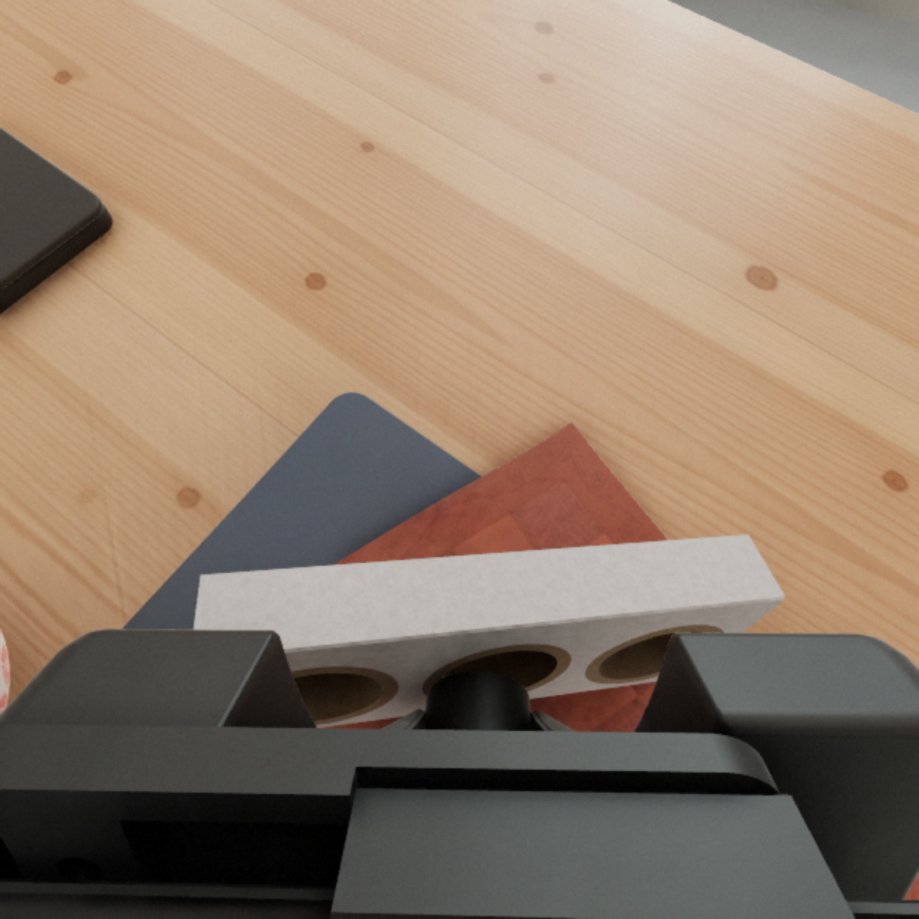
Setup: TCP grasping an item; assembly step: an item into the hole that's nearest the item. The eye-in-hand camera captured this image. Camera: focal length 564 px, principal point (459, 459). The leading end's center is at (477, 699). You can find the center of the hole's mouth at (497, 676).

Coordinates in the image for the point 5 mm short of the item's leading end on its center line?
(478, 716)
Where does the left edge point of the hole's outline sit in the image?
(437, 689)
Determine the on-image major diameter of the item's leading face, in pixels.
103
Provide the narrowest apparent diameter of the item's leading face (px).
54
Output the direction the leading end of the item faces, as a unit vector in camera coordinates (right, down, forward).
[0.02, -0.61, 0.79]
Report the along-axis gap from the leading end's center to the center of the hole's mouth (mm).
4.0
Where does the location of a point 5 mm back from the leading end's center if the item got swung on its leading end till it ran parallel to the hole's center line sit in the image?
(481, 717)
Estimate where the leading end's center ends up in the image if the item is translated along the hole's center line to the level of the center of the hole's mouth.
(475, 684)
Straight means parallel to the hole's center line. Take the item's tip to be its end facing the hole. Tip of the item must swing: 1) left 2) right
1
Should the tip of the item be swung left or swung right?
It should be swung left.
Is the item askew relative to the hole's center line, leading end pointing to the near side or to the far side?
far side
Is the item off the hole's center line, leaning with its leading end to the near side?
no
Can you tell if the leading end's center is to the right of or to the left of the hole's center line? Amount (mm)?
6.6 mm left
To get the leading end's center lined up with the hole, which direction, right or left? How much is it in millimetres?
6.6 mm right
